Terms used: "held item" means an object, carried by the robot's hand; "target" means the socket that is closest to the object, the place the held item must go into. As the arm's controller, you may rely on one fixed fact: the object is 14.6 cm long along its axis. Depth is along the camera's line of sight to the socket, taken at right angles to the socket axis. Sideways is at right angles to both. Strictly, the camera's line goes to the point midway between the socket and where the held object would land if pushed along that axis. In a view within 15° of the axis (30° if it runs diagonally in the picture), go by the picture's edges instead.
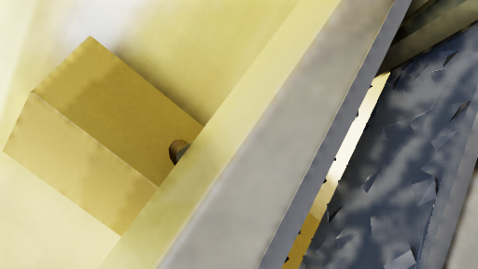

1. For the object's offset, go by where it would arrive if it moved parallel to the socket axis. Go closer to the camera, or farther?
Farther.
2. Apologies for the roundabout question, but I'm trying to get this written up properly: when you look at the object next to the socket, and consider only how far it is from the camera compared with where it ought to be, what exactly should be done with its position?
Move it farther from the camera
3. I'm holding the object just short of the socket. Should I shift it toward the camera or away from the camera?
I should shift it away from the camera.
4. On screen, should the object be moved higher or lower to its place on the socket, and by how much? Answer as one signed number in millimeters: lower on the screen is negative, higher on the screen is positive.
+2.0 mm
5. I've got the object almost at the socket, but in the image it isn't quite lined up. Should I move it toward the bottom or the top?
top
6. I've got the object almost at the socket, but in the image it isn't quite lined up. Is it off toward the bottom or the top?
bottom
